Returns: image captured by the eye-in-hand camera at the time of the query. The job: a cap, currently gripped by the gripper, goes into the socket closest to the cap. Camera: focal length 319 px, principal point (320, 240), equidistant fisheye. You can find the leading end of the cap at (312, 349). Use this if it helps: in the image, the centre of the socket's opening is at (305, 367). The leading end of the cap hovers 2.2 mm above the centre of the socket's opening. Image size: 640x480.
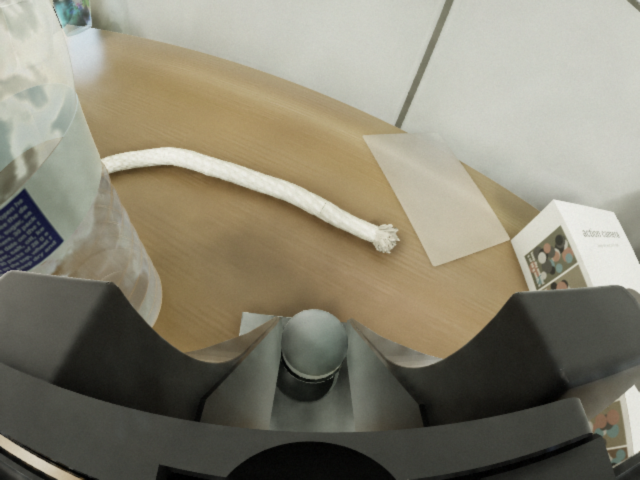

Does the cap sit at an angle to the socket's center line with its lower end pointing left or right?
right
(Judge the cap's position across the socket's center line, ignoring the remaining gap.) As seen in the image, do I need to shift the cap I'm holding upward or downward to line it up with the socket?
downward
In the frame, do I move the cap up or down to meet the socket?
down
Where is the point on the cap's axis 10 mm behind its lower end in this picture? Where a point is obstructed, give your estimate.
(314, 343)
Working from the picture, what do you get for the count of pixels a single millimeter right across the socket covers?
2.2
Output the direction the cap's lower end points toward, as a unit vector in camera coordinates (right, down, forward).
[-0.12, 0.57, 0.82]
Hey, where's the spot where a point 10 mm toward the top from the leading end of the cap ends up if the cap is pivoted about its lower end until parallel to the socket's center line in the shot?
(316, 344)
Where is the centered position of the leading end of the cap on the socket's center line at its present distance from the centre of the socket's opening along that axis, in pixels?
(306, 366)
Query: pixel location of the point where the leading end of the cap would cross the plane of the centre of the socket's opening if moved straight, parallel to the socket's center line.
(311, 350)
